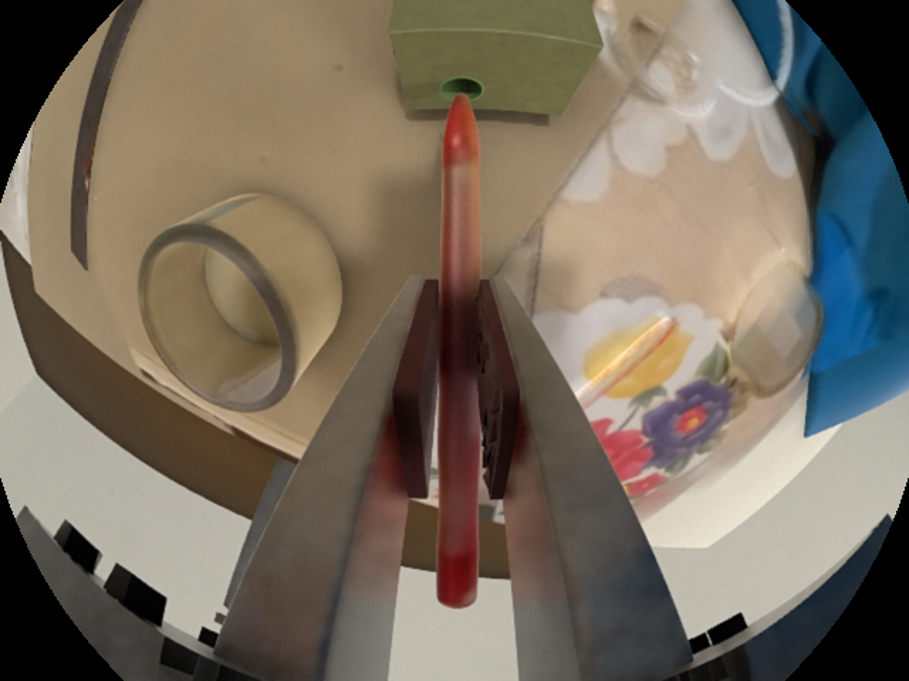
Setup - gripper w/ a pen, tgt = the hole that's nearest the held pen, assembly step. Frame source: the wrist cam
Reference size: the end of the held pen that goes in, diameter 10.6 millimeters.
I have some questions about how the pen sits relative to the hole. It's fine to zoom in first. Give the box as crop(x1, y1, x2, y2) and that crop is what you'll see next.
crop(350, 50, 550, 250)
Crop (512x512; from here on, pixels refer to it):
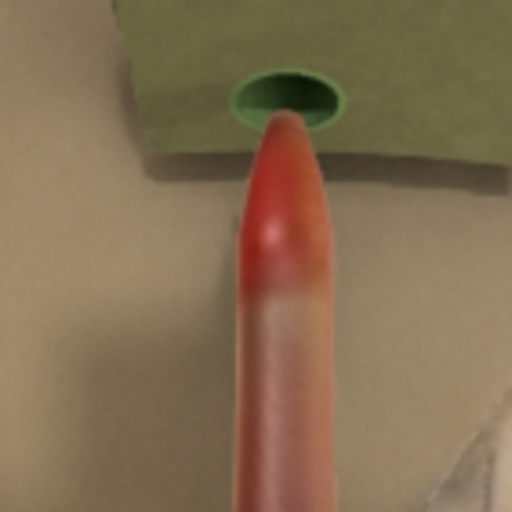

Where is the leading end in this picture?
(285, 122)

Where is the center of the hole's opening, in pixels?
(287, 103)

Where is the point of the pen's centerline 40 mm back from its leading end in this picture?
(285, 410)

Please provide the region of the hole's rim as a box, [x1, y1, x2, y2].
[236, 73, 339, 130]

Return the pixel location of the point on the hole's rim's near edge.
(287, 73)

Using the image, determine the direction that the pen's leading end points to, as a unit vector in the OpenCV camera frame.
[0.01, -1.00, 0.02]

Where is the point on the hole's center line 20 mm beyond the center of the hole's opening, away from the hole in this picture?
(288, 227)

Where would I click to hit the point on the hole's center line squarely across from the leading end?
(287, 149)

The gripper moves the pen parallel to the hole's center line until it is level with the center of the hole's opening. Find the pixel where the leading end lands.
(285, 74)

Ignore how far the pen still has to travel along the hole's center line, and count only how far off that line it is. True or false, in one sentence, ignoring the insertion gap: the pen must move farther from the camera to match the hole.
True, it must move farther from the camera.

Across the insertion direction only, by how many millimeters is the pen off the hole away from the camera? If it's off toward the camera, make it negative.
-6.4 mm

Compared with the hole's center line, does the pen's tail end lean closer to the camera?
Yes

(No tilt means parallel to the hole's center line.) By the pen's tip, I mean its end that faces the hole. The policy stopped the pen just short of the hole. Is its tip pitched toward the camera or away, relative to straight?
Its tip is pitched away from the camera.
